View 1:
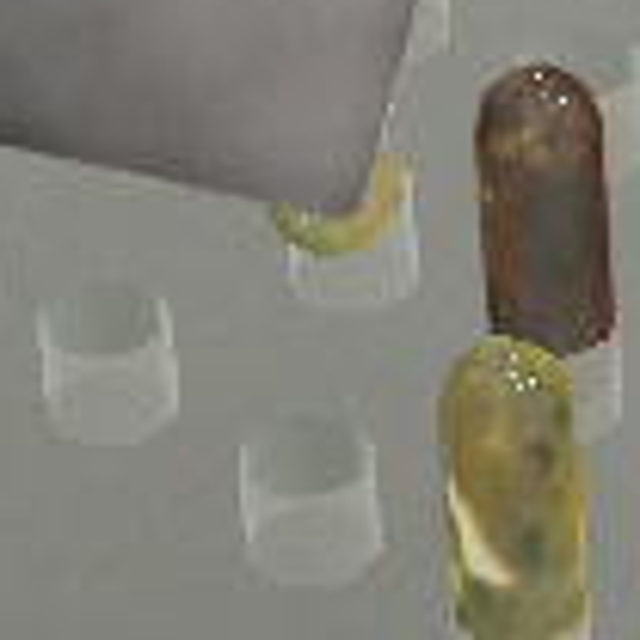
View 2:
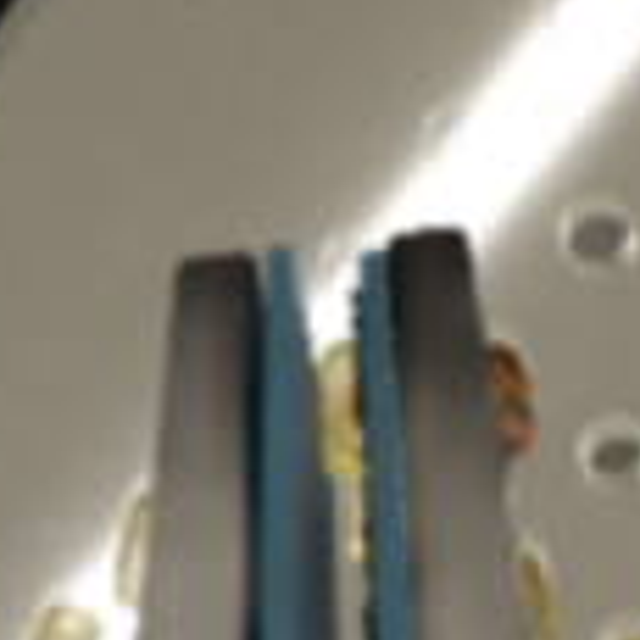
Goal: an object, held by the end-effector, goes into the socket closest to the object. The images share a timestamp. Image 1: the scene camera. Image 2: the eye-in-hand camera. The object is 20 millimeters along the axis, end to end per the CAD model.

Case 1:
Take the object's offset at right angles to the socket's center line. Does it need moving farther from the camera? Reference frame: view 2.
No.

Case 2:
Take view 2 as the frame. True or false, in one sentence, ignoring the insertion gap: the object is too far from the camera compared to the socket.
True, it is too far from the camera.

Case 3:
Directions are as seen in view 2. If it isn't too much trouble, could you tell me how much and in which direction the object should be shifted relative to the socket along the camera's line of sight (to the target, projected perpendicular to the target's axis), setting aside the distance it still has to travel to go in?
2.4 mm toward the camera

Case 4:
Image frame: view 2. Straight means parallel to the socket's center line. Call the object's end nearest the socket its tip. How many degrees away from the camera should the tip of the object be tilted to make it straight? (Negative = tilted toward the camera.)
-2°
